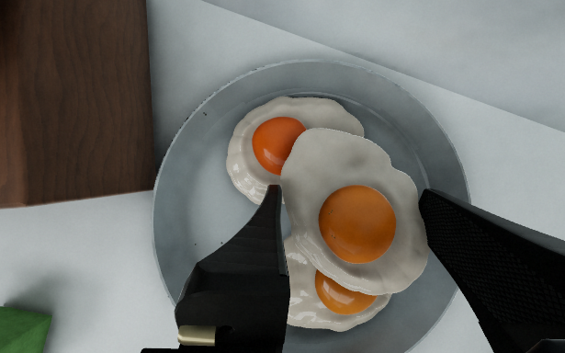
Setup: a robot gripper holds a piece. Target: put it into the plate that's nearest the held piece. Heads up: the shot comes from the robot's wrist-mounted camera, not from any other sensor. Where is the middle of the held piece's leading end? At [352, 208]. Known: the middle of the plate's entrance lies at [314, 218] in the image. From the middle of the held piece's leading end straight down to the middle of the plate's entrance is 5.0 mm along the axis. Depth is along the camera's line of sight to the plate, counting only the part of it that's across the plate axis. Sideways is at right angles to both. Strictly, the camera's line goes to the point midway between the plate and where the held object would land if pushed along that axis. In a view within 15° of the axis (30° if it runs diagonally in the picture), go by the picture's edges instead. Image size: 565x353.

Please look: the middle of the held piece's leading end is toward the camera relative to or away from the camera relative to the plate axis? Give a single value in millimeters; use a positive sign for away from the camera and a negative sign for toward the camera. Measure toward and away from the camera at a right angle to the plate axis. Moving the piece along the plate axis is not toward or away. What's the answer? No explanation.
14

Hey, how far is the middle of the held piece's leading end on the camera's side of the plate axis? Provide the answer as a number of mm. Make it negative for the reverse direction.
-14

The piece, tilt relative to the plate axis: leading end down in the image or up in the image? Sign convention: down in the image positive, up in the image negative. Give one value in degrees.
5.5

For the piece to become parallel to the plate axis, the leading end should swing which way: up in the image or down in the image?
Up
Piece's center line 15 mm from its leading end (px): [365, 210]
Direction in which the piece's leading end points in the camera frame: [-0.05, 0.13, 0.99]
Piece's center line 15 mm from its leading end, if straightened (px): [365, 213]
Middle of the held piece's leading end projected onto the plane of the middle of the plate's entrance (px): [348, 207]
